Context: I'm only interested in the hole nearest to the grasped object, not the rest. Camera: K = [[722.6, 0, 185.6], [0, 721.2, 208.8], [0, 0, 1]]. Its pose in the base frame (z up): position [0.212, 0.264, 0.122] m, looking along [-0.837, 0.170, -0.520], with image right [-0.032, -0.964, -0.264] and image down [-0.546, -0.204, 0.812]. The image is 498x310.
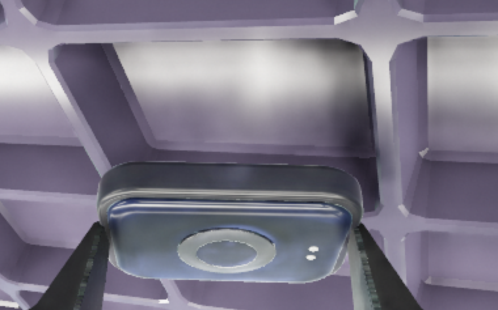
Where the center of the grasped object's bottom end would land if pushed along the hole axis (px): (246,143)
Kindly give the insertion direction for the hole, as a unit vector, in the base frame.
[0.00, 0.00, -1.00]
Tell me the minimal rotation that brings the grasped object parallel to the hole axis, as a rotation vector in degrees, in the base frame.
[-13, 4, 0]
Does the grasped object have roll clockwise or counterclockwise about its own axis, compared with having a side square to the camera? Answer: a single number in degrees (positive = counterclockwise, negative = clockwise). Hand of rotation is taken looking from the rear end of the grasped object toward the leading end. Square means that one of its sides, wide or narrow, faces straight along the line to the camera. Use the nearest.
-2
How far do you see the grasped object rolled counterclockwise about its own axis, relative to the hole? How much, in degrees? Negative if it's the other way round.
-16
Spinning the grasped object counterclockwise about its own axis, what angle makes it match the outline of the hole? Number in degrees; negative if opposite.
+16
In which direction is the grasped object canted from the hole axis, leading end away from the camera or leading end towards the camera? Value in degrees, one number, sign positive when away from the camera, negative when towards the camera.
-2
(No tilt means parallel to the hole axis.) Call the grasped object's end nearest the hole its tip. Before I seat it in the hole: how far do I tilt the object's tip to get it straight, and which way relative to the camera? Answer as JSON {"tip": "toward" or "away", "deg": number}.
{"tip": "away", "deg": 2}
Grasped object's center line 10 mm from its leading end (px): (226,251)
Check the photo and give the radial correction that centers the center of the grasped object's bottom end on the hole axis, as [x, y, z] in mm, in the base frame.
[0.5, 5.6, 0.0]
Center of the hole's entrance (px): (221,137)
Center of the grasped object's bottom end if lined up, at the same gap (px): (201,202)
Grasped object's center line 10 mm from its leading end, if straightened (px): (215,248)
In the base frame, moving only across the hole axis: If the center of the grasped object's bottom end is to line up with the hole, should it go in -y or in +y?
+y
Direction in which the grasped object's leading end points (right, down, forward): [0.04, -0.87, 0.49]
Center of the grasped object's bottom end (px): (226,209)
